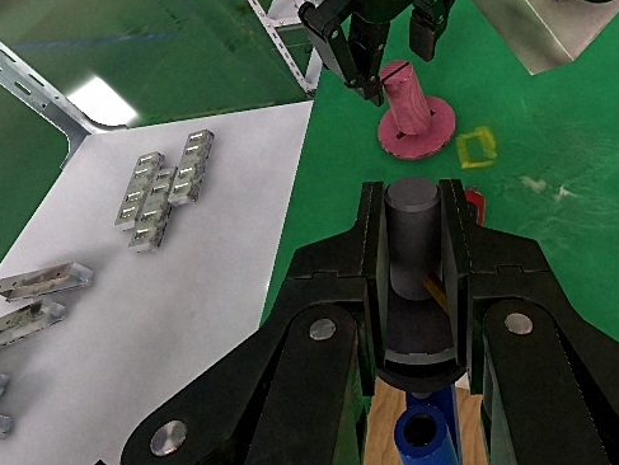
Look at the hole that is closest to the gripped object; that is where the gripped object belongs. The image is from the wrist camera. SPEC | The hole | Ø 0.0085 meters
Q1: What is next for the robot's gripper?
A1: Tilt the gripped object's tail end 9 deg to the left and 10 deg further from the camera, pivoting on its leading end. Shift the gripped object 4.5 mm to the left and 8.6 mm nearer to the camera. Then guide it straight in.
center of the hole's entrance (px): (420, 429)
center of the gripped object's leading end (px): (421, 387)
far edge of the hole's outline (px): (416, 416)
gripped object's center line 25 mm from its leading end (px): (418, 337)
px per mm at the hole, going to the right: 3.3
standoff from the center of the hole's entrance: 5.4 mm
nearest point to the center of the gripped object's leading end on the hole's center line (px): (416, 417)
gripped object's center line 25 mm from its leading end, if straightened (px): (402, 330)
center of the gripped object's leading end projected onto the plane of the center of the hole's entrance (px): (424, 399)
